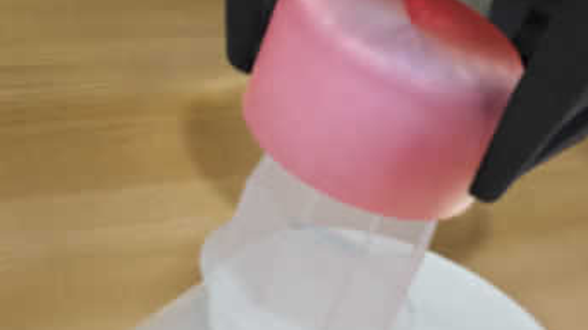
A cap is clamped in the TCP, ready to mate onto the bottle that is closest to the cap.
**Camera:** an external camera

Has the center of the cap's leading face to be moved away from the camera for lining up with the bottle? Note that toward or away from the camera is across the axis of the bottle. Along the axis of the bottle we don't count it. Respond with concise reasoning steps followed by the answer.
Lower end at (361, 140), bottle at (343, 200)
Gap along the axis ≈ 11.7 mm
Pushed straight on, it lands at (331, 214)
Its miss has a component of 17.5 px toward the camera
Scale that way ≈ 3.8 px/mm
Offset = 17.5 / 3.8 = 4.6 mm
So: yes

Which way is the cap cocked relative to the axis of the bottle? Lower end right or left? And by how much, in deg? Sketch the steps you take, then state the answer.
Lower end at (361, 140)
10 mm back along its center line: (391, 74)
If it were straight, that would be at (390, 73)
The difference has a component of 1.6 px right
At about 8.17 px/mm, that's 1.6 / 8.17 = 0.2 mm
Its top leans asin(0.2 / 10) = 1° that way, so its lower end points left
So: left, 1°

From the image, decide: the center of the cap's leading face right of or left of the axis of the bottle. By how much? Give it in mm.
left, 0.8 mm
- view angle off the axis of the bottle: 60°
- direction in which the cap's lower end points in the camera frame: [-0.35, 0.78, 0.52]
